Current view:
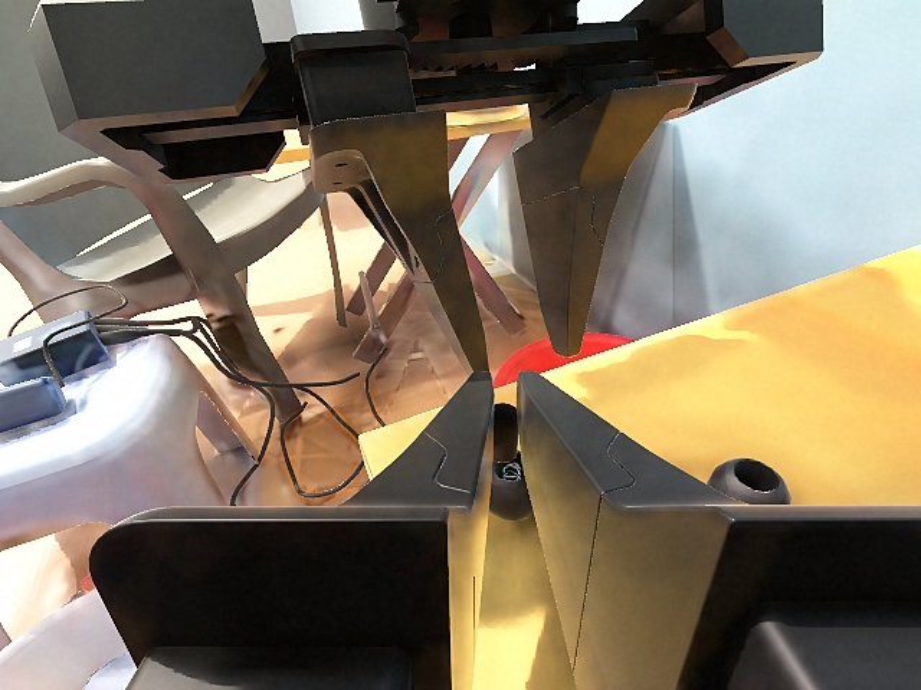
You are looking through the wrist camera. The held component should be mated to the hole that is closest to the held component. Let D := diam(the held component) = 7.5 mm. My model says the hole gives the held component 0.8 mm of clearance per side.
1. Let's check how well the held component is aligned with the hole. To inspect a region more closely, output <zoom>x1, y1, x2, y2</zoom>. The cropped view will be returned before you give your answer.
<zoom>440, 370, 590, 520</zoom>
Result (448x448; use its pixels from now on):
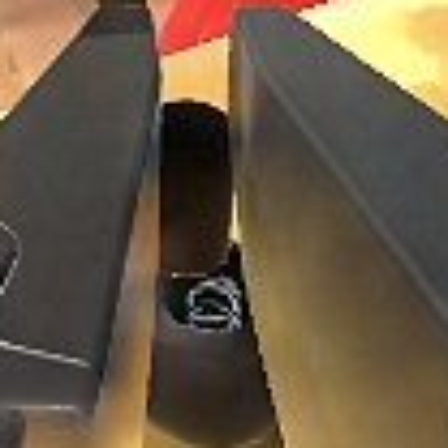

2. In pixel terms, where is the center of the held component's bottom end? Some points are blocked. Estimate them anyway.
[183, 249]

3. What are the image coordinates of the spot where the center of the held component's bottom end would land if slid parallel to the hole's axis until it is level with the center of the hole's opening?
[184, 285]

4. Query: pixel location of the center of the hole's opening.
[213, 286]

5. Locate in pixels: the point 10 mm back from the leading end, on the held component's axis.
[187, 150]

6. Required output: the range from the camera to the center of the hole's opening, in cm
12.3 cm

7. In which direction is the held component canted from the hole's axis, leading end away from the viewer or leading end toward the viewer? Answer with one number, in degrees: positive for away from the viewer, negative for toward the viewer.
-9.1

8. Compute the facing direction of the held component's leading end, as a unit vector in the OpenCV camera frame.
[0.01, 0.90, 0.44]

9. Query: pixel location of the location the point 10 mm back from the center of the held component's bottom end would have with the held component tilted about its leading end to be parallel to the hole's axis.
[182, 163]

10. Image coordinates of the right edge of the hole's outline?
[268, 286]
